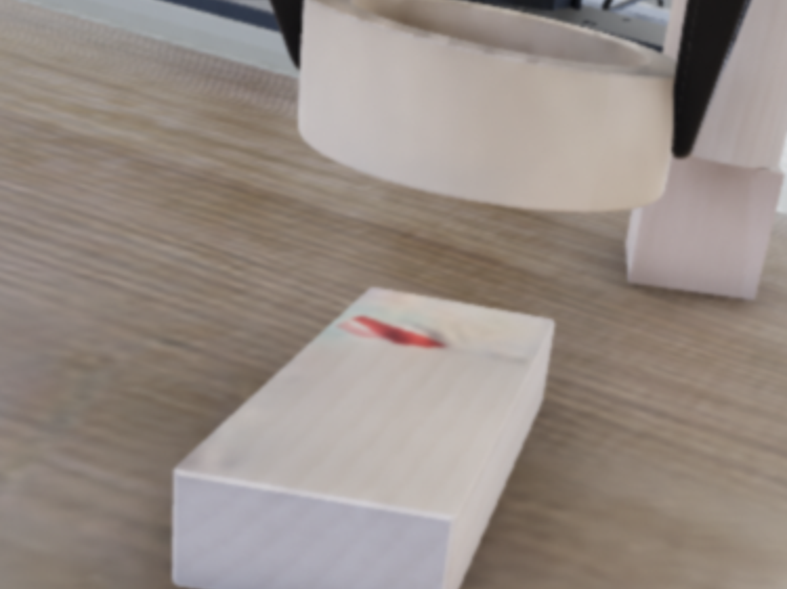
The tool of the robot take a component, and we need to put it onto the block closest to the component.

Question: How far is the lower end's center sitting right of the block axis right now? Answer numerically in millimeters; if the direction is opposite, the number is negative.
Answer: 7.9

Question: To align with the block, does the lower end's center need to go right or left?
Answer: left

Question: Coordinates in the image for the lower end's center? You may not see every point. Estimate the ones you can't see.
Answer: (490, 158)

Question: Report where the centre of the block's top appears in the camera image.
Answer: (404, 377)

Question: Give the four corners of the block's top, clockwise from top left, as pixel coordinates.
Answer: (167, 468), (367, 282), (558, 318), (457, 517)

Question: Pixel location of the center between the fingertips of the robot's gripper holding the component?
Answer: (512, 117)

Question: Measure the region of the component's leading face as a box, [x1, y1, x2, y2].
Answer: [298, 110, 663, 214]

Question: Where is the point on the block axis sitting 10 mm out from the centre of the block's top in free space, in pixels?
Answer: (409, 306)

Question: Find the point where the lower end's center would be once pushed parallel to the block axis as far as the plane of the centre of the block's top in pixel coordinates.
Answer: (467, 388)
